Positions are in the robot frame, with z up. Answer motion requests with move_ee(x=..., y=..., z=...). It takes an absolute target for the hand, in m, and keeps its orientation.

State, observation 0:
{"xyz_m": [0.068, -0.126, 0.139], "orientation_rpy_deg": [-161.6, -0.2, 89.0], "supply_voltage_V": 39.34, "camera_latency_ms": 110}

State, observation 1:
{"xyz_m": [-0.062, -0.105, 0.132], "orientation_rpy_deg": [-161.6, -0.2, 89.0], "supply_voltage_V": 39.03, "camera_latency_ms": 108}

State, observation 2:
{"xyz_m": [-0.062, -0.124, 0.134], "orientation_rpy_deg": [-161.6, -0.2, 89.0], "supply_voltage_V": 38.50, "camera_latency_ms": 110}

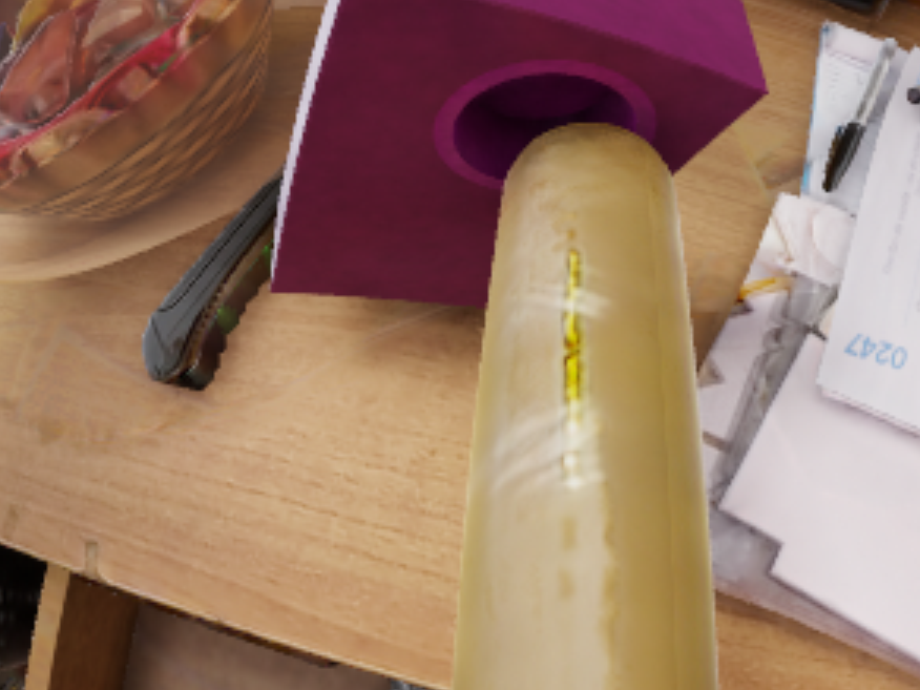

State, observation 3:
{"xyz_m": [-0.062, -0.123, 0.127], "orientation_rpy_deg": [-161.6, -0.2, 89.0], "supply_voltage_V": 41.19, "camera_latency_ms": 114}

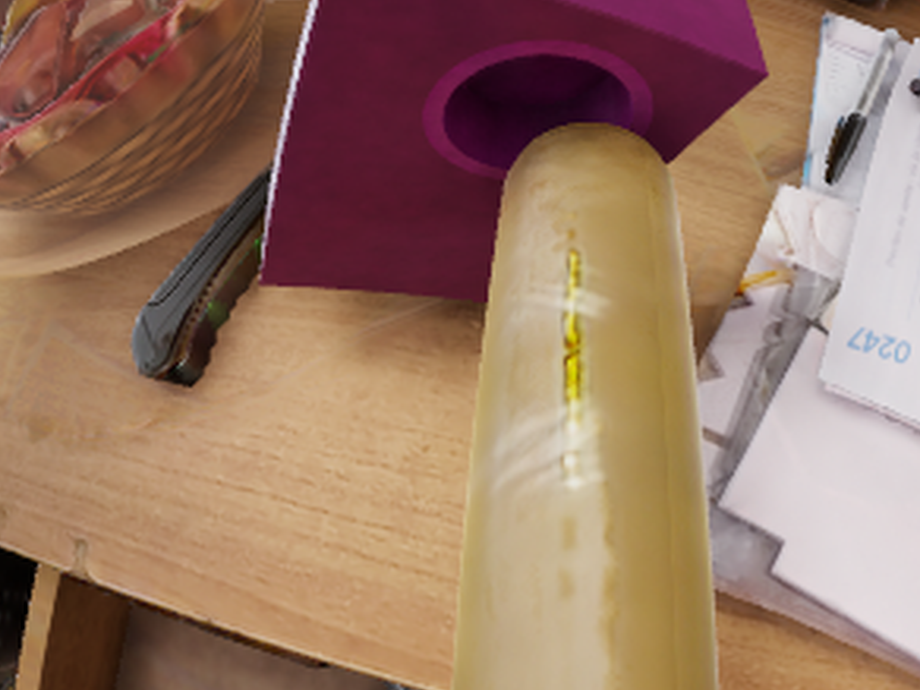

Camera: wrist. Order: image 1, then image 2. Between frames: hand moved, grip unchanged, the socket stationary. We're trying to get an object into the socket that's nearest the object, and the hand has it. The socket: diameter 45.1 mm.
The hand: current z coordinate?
0.127
